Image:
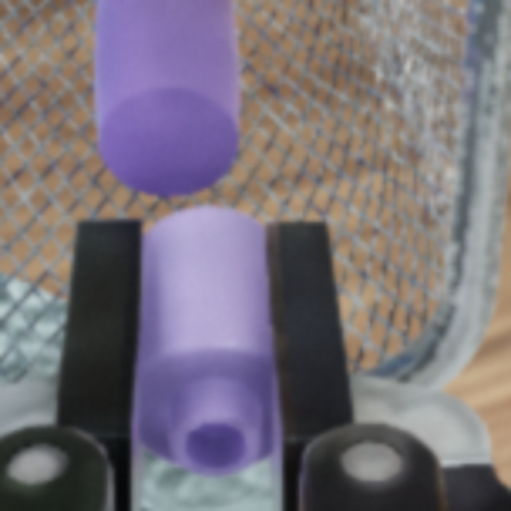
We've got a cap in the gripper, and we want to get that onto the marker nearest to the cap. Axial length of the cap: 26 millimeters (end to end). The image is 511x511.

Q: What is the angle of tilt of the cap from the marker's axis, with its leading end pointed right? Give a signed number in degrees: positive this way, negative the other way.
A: -1
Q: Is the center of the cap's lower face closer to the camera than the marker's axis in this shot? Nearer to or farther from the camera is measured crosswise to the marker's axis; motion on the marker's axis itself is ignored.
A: no
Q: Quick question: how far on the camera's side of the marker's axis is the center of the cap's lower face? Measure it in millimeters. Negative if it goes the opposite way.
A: -7
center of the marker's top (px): (168, 143)
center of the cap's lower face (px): (208, 259)
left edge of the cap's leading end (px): (133, 259)
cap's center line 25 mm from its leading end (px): (213, 440)
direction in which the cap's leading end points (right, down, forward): [-0.02, -0.51, 0.86]
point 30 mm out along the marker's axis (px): (165, 339)
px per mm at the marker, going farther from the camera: 7.2
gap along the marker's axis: 11 mm
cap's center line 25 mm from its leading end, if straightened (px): (210, 437)
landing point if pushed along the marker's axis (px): (207, 192)
